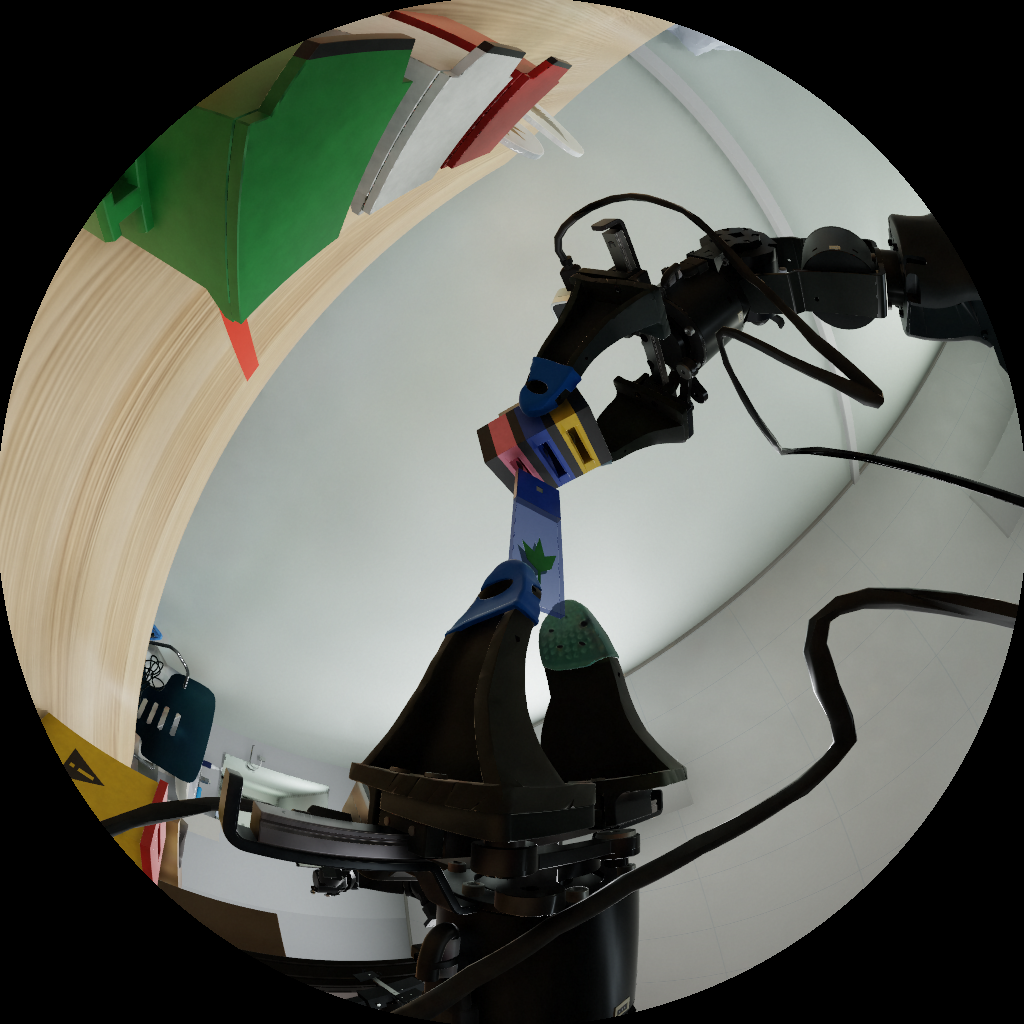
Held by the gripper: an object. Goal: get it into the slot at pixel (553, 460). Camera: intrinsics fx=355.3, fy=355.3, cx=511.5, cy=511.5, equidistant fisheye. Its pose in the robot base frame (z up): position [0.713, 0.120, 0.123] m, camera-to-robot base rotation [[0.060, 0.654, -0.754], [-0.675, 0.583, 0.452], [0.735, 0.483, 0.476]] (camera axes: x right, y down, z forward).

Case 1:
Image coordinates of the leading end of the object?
(537,481)

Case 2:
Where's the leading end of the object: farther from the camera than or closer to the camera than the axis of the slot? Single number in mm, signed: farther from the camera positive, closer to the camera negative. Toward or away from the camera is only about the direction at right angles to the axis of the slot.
+4.6

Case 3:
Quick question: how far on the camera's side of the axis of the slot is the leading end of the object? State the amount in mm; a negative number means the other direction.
-4.6

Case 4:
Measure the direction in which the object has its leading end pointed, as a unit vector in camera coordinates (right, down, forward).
[0.06, -0.68, 0.73]

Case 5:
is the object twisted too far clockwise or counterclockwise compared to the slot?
counterclockwise

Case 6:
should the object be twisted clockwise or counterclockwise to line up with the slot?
clockwise

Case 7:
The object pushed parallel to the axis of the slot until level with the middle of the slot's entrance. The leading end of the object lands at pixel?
(535,474)

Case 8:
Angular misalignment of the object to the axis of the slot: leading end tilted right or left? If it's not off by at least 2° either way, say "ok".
right

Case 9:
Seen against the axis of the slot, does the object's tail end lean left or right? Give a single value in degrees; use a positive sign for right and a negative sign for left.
-12

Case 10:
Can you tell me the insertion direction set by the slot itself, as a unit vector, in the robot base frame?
[-0.97, -0.02, -0.25]

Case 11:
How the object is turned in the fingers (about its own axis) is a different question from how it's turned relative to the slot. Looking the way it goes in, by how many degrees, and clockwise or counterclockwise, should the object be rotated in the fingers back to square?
It should be rotated 14° clockwise back to square.

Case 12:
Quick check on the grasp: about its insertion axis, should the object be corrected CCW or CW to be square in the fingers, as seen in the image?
CW

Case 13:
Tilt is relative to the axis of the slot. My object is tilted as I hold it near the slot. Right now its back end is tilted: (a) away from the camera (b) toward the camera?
b

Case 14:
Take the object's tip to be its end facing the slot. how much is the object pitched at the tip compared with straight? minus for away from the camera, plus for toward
-14°

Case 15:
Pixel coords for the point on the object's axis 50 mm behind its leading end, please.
(537,555)

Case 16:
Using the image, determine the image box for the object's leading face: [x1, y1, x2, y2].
[515, 467, 559, 494]

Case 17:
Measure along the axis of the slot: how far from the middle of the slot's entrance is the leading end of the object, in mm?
5.5 mm

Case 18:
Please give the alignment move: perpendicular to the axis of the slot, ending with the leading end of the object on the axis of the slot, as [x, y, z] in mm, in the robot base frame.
[0.0, -12.3, 1.0]
